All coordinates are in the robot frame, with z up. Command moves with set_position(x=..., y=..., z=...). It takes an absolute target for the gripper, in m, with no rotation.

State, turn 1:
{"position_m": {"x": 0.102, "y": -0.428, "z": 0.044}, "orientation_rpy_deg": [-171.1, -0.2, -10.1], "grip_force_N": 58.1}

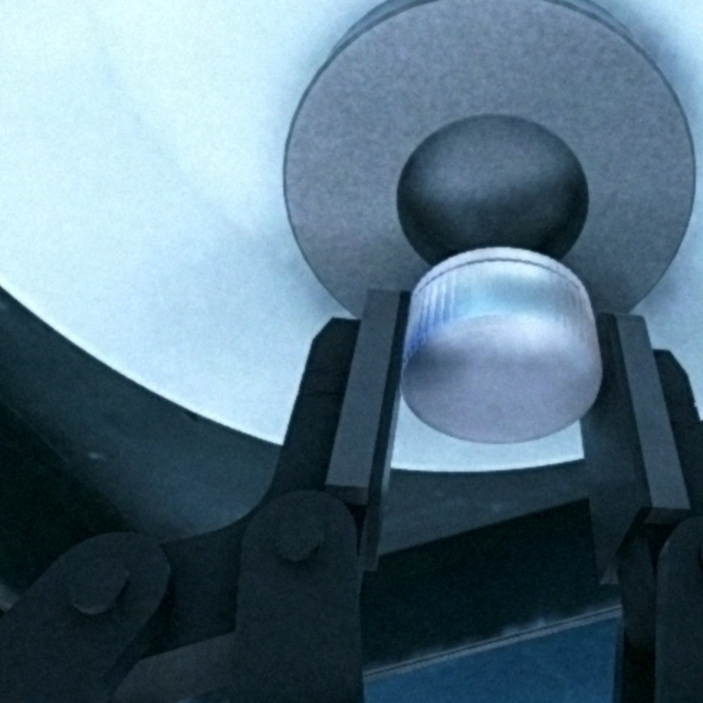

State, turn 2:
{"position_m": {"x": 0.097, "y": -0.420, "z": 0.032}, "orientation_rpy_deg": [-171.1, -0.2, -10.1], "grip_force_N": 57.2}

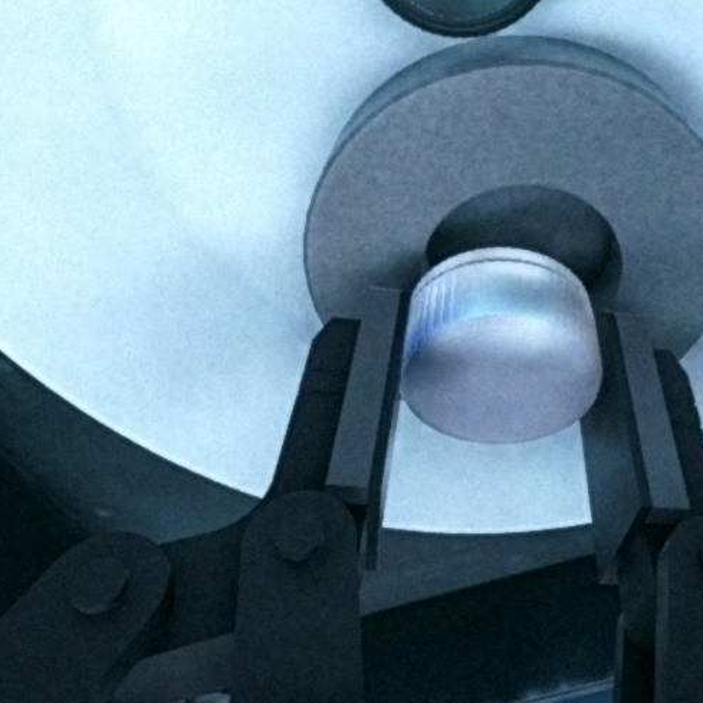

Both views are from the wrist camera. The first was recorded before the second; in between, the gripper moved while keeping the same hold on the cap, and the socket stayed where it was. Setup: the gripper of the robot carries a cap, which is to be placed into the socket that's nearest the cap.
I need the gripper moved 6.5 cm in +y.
set_position(x=0.097, y=-0.355, z=0.032)
